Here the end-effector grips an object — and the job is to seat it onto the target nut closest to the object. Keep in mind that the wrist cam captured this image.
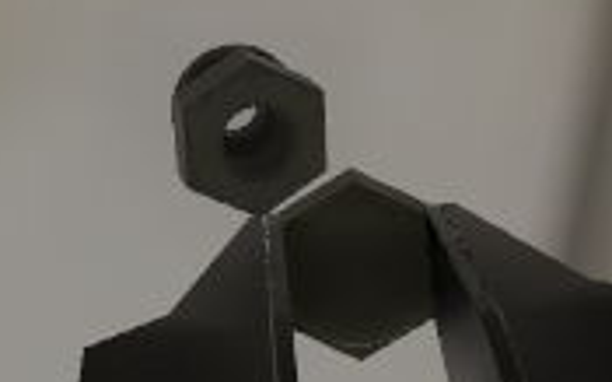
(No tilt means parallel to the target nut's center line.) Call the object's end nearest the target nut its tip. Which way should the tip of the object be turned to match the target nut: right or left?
Left
